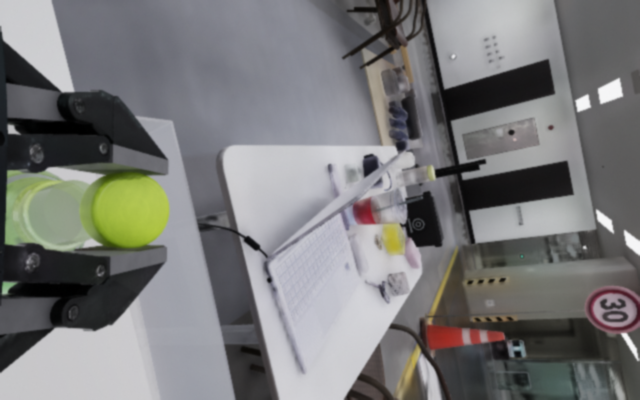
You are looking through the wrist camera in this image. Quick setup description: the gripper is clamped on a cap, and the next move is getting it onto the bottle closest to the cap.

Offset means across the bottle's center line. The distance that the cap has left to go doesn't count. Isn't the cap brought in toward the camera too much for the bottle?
No
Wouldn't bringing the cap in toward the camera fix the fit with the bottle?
Yes
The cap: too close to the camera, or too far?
Too far
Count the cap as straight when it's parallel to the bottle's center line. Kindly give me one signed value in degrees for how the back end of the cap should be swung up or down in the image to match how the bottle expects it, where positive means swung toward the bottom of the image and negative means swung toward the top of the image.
-5°
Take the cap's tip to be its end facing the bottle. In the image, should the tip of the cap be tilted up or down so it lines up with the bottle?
down
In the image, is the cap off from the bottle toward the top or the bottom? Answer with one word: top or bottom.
bottom
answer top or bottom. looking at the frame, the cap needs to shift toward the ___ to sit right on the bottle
top
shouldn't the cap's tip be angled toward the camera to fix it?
yes
